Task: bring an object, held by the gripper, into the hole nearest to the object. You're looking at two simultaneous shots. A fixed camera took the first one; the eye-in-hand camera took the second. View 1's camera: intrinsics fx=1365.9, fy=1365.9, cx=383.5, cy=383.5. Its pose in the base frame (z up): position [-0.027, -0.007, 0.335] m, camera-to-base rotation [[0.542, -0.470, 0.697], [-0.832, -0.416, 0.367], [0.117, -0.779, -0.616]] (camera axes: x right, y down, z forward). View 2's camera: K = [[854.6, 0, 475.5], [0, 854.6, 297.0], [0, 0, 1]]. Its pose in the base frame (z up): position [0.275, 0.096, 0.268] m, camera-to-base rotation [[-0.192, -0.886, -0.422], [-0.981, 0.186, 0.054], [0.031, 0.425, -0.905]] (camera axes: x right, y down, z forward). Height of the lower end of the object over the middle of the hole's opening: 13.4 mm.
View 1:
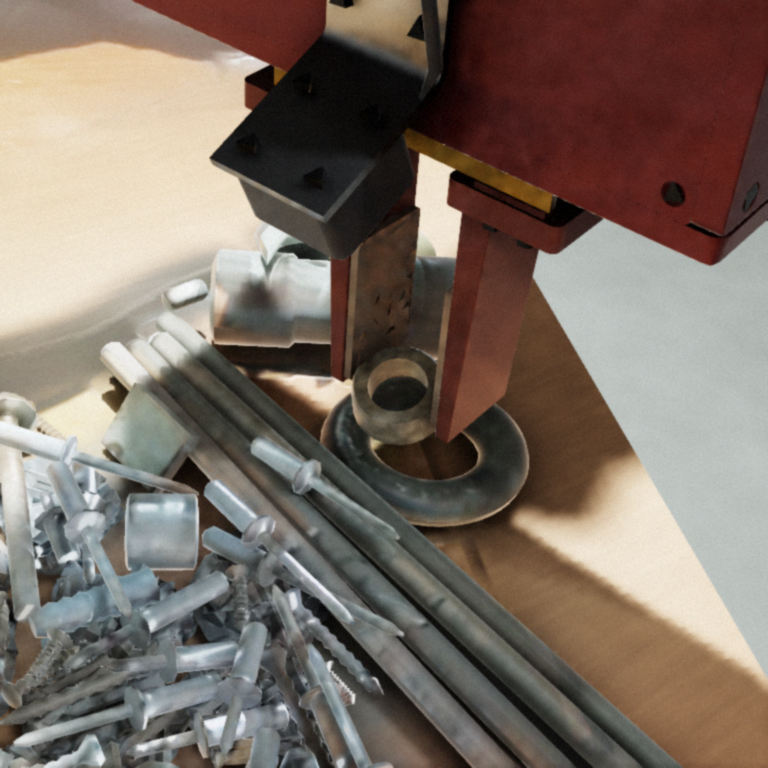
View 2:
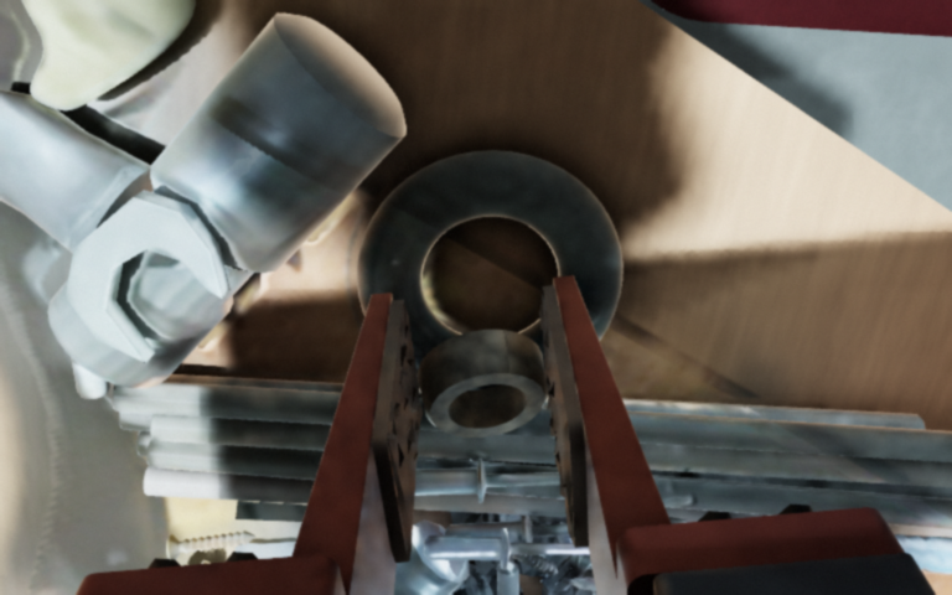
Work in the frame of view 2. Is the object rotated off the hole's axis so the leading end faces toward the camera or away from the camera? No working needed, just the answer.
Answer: toward
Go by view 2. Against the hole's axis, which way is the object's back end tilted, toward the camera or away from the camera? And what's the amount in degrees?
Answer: away, 25.6°
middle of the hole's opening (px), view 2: [491, 290]
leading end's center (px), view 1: [400, 401]
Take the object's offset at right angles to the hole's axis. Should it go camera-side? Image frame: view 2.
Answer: Yes.
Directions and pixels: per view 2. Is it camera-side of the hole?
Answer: No.
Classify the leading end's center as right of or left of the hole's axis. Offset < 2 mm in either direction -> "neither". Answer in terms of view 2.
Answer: left
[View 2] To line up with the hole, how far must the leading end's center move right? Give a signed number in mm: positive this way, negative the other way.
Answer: 3.4
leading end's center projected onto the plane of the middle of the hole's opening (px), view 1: [393, 443]
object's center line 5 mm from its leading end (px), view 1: [398, 391]
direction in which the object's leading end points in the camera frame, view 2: [-0.15, -0.76, 0.63]
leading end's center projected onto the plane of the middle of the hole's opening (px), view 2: [477, 334]
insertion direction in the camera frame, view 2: [-0.03, -0.42, 0.90]
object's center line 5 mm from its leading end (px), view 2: [484, 391]
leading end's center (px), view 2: [480, 368]
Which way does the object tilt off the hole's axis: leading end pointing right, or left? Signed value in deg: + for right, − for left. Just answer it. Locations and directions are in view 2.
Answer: -5.1
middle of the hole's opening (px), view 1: [427, 433]
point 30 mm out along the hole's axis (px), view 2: [500, 368]
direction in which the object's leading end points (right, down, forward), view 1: [0.10, 0.48, 0.87]
